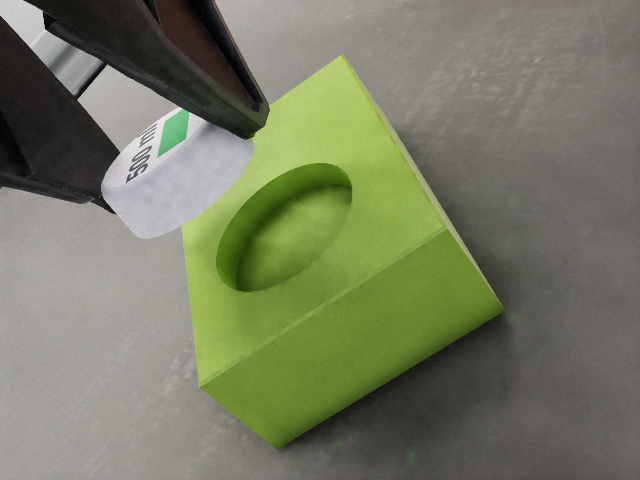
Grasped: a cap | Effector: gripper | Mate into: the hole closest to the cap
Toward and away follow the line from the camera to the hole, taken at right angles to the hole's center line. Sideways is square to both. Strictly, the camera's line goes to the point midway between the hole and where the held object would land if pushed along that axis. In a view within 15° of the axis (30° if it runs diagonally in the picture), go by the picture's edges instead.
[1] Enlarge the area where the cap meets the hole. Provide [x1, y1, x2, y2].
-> [0, 0, 360, 360]
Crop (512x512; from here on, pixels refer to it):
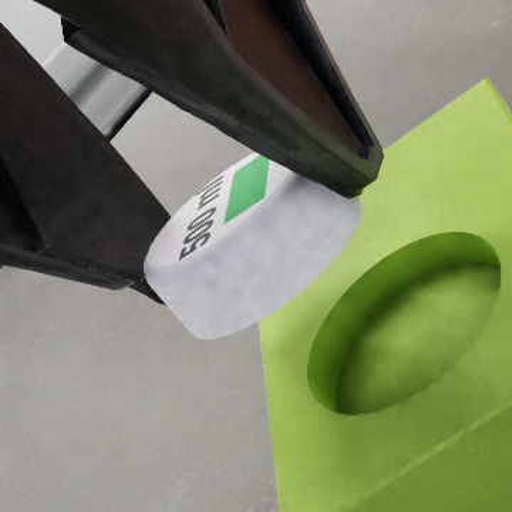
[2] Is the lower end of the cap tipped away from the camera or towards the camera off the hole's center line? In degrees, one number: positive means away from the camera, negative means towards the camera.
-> -8
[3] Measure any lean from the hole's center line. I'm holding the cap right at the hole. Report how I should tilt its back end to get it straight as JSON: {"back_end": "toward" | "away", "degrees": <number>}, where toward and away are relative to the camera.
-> {"back_end": "toward", "degrees": 8}
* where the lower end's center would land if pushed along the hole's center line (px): [335, 326]
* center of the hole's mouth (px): [400, 318]
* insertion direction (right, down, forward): [0.53, 0.61, 0.58]
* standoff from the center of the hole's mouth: 15.5 mm
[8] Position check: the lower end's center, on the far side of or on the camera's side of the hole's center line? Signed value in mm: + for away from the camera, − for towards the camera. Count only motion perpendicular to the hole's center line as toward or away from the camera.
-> 11.6
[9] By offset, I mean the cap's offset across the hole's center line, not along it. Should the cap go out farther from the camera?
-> No
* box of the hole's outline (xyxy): [307, 231, 501, 414]
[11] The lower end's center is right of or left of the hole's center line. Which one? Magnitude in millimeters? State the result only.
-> 8.3 mm left
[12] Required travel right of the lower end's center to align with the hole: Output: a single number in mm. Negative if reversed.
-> 8.3
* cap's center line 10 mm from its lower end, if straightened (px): [231, 218]
